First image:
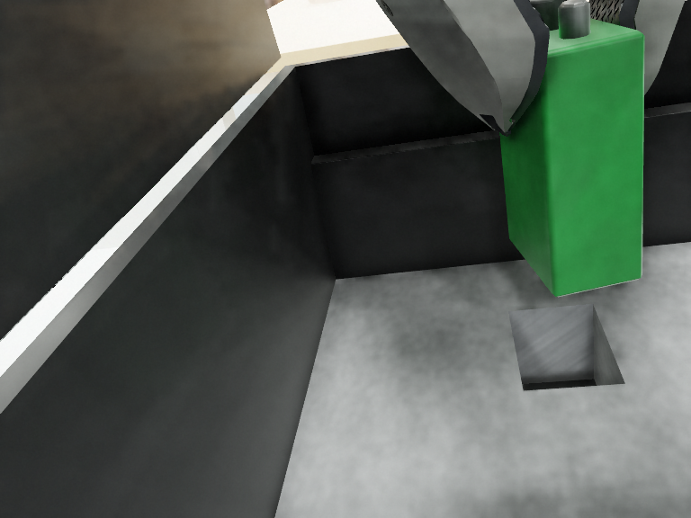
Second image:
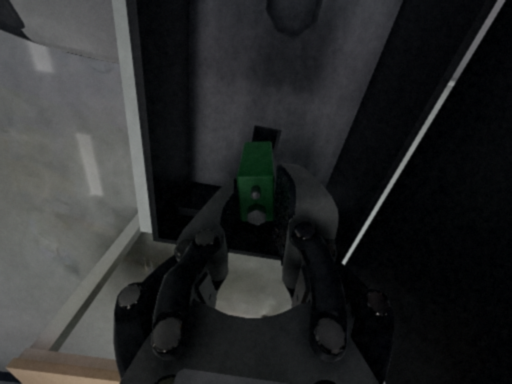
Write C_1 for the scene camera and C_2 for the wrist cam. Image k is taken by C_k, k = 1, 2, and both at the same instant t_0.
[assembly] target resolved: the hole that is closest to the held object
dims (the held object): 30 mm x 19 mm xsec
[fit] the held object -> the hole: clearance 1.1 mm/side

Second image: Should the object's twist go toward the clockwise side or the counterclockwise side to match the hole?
clockwise

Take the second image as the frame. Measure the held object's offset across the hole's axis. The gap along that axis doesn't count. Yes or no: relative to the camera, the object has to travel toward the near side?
Yes

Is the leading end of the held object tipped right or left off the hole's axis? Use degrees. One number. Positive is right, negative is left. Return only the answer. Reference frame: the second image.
-1

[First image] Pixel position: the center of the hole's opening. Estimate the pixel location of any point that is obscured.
(560, 343)

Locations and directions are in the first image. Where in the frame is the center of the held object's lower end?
(570, 259)

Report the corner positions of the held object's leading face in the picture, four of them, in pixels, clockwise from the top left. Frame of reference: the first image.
(508, 240), (583, 224), (645, 281), (554, 301)

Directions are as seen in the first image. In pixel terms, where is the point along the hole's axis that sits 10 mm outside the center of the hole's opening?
(559, 308)

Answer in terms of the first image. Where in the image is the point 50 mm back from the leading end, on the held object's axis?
(559, 30)

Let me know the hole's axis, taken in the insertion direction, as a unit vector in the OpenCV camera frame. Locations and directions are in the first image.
[0.18, 0.88, 0.45]

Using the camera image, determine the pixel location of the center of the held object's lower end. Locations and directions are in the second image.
(258, 161)

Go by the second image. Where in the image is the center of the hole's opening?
(264, 147)

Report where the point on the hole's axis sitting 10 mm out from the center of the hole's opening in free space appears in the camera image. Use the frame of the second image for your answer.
(263, 152)

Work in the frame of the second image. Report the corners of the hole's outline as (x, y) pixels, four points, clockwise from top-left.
(254, 124), (281, 130), (272, 167), (247, 163)

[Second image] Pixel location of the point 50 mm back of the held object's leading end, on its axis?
(256, 200)

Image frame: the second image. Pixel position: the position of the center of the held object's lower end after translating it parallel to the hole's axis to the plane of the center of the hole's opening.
(259, 150)

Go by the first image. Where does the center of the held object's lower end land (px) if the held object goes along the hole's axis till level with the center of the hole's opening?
(573, 335)

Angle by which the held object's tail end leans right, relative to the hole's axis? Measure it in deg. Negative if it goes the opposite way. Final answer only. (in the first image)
-1

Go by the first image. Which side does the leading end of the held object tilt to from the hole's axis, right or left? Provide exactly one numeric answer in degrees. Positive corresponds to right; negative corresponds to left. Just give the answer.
1
